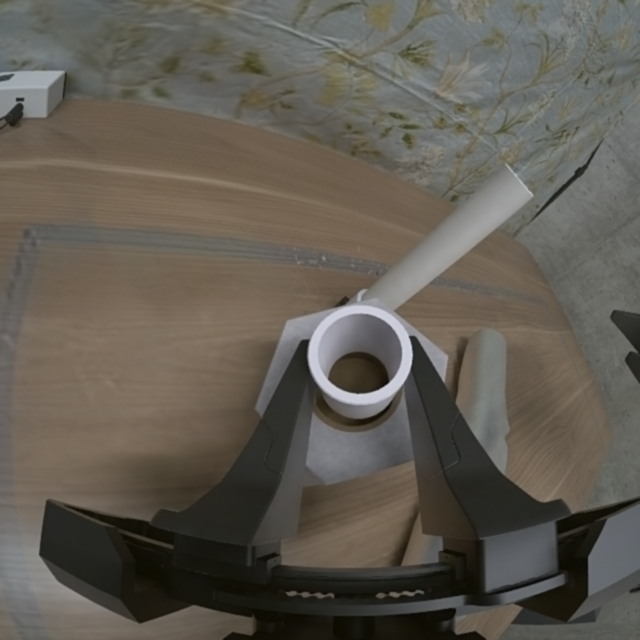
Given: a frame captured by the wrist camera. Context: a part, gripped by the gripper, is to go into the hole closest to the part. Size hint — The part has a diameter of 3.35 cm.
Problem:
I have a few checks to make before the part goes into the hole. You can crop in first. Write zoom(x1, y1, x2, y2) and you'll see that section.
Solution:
zoom(250, 260, 450, 460)
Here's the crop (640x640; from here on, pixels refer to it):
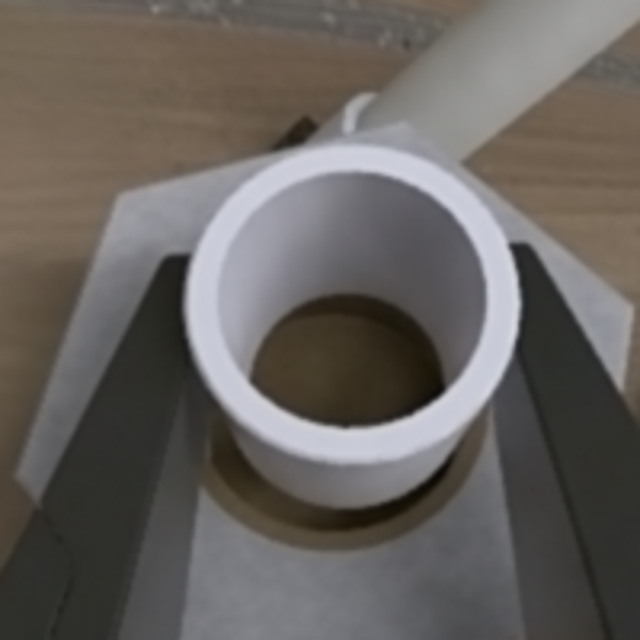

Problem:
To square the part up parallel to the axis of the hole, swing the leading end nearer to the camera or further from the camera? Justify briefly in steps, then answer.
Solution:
If it were straight, the part would be seen about 17° from end-on
It's seen about 13° from end-on
Its rear end leans 17 - 13 = 4° nearer to the camera, so its leading end points further from the camera
Final answer: Nearer

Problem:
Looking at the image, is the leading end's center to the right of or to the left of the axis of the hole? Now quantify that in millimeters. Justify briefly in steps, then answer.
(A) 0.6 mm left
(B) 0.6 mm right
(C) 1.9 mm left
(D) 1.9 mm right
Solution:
Leading end at [346, 386], hole at [333, 395]
Gap along the axis ≈ 2.8 mm
Pushed straight in, it lands at [346, 392]
Its miss has a component of 13.4 px to the right
Scale that way ≈ 7.19 px/mm
Offset = 13.4 / 7.19 = 1.9 mm
Final answer: D

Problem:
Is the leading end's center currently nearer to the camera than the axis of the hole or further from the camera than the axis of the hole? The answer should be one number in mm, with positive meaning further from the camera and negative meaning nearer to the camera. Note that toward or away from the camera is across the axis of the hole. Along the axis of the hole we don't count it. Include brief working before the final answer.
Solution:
Leading end at [346, 386], hole at [333, 395]
Gap along the axis ≈ 2.8 mm
Pushed straight in, it lands at [346, 392]
Its miss has a component of 3.2 px further from the camera
Scale that way ≈ 6.87 px/mm
Offset = 3.2 / 6.87 = 0.5 mm
Final answer: 0.5
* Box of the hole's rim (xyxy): [195, 268, 469, 531]
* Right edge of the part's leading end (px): [469, 388]
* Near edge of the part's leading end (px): [342, 508]
